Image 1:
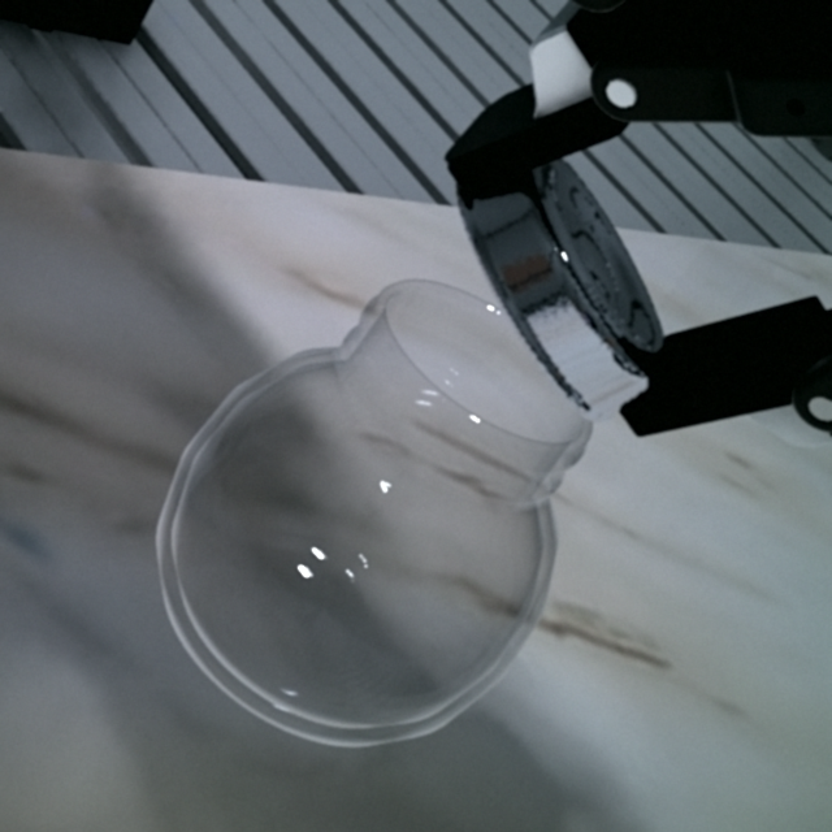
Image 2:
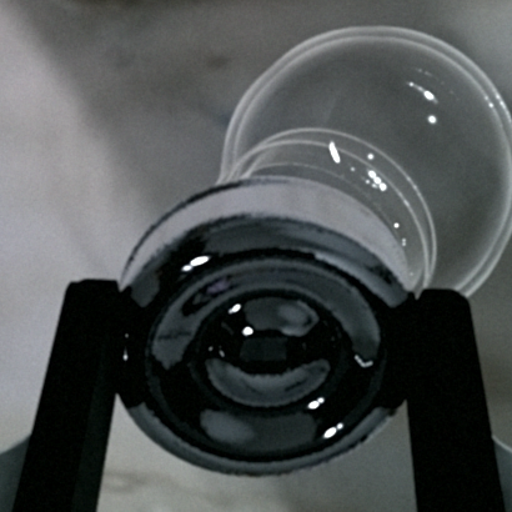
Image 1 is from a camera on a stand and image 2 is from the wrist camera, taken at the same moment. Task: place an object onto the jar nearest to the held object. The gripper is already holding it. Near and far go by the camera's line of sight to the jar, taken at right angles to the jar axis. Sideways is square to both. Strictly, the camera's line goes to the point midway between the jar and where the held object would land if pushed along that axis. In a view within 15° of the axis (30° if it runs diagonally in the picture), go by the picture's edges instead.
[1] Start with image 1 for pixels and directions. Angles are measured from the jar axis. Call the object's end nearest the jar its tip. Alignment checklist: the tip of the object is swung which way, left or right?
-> left
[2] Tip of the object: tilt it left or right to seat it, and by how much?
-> Right by 24.4°
